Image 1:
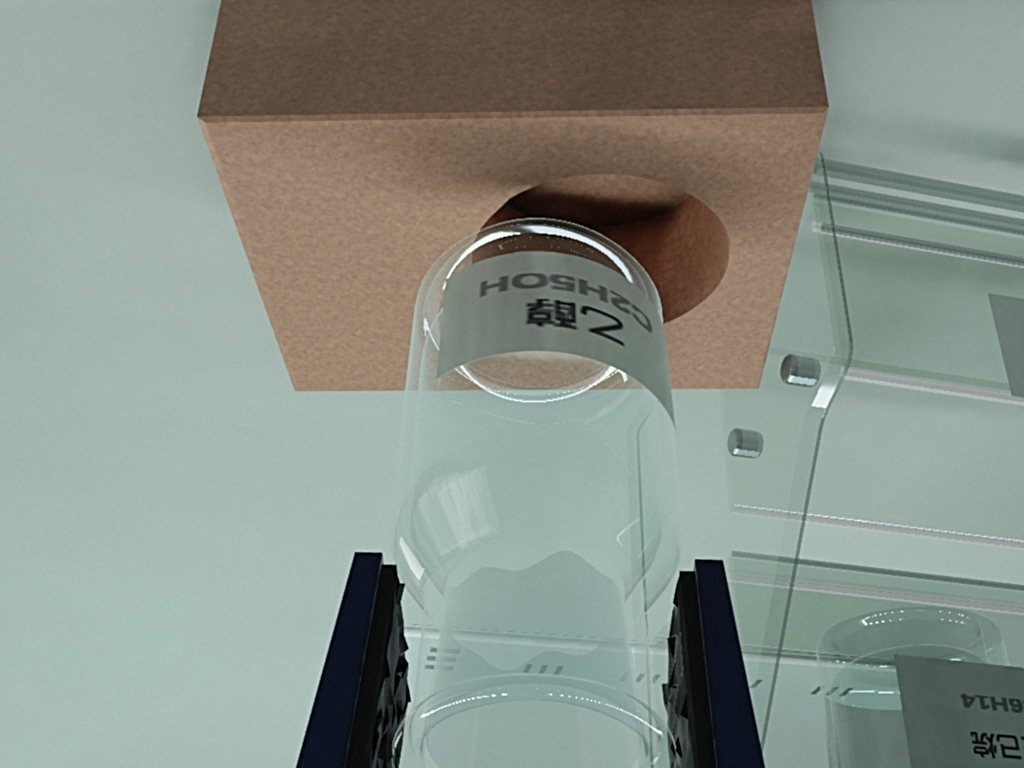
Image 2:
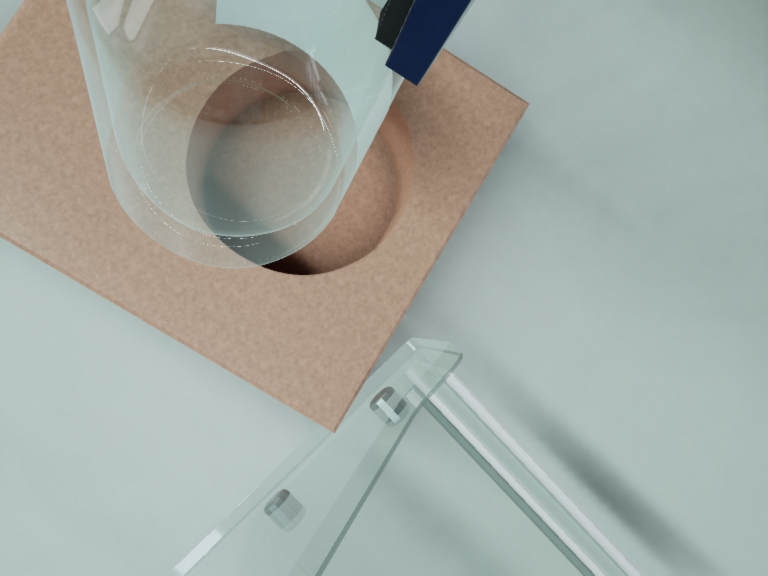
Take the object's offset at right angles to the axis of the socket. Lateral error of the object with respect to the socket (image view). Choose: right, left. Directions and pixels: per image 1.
Left
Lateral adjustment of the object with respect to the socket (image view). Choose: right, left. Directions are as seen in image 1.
Right
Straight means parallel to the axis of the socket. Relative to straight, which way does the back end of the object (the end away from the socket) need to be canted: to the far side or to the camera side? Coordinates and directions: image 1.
Far side
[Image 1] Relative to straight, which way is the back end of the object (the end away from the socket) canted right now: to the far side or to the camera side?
Camera side
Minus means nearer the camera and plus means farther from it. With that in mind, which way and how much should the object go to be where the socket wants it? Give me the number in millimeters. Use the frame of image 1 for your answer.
-8.0 mm
